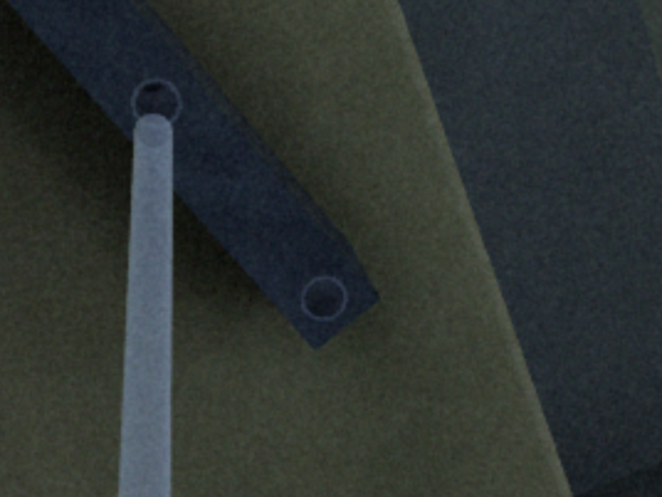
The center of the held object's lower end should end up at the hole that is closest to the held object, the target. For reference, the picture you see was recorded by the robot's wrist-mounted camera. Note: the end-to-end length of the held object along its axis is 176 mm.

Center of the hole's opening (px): [156, 103]
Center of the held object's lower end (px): [153, 130]
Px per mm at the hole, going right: 6.4
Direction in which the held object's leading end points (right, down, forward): [-0.02, -0.64, 0.77]

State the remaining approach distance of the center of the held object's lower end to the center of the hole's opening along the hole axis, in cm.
Hard to tell from nearly end-on: roughly 0 to 0.8 cm. A look from the side would settle it.
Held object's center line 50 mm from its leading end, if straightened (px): [173, 222]
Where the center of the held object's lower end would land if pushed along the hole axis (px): [152, 127]

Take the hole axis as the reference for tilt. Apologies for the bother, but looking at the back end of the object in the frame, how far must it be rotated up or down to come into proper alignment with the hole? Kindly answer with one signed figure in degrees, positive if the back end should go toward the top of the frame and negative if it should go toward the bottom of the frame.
+14.2°

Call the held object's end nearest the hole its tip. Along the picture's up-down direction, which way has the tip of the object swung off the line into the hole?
Upward

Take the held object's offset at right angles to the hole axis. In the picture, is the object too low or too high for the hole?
It's too low in the picture.

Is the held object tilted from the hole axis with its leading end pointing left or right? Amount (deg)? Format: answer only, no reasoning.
Right, 3.8°

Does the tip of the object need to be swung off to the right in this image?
No.
